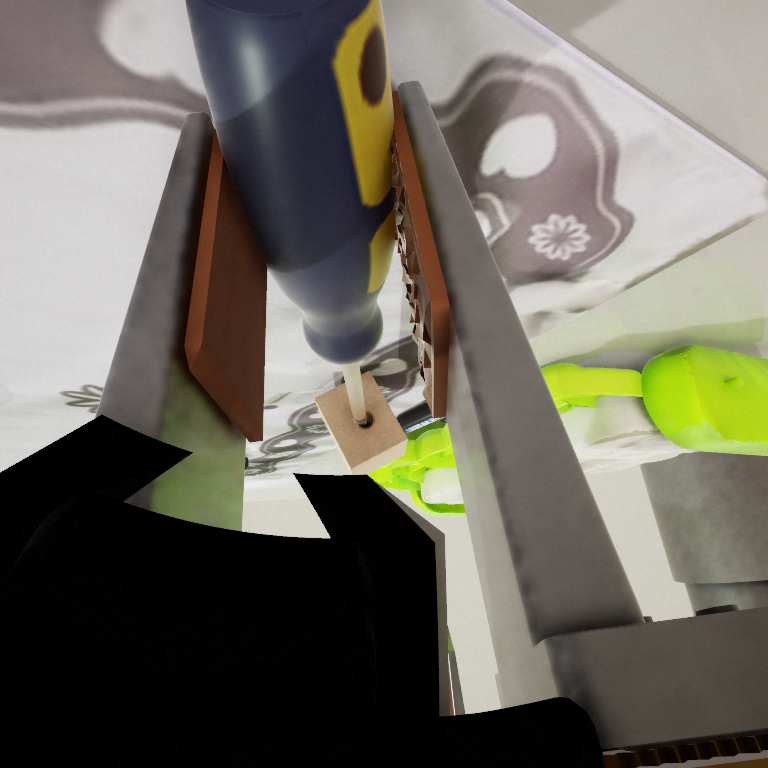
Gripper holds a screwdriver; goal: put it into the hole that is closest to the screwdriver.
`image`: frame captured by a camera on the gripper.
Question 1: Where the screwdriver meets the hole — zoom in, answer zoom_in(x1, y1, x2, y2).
zoom_in(310, 390, 410, 490)
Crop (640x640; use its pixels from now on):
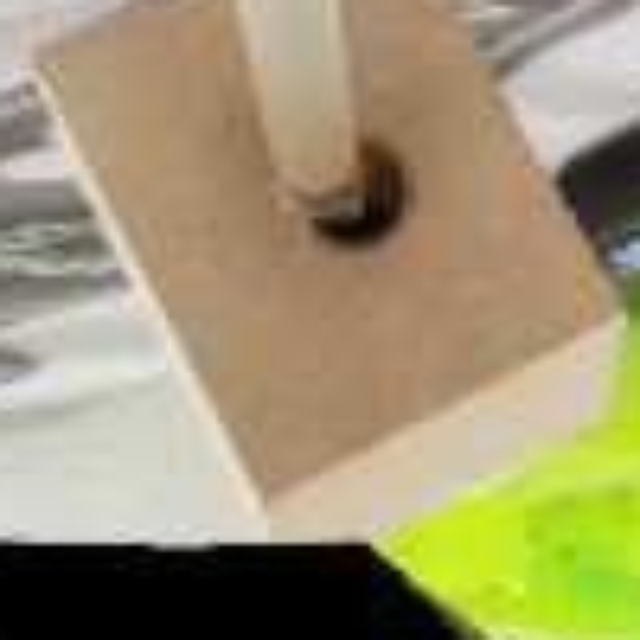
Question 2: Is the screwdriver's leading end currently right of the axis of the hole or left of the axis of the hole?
Left
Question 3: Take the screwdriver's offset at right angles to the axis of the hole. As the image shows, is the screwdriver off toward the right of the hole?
No
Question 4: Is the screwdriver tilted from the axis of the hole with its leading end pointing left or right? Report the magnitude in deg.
1 deg right
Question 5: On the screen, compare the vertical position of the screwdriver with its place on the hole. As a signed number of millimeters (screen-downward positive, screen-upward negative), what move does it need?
-1.9 mm
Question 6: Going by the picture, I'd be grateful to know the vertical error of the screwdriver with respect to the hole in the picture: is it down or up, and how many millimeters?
Down, 1.9 mm
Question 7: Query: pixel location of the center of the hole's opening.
[353, 192]
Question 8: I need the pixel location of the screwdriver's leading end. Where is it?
[326, 214]
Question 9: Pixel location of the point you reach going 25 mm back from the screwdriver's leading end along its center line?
[310, 123]
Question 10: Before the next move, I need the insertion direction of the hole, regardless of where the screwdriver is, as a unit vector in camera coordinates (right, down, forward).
[-0.01, 0.33, 0.95]
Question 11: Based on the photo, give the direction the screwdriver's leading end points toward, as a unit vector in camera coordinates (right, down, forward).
[0.00, 0.33, 0.95]
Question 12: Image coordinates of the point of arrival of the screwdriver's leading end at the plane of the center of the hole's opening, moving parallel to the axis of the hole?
[326, 216]
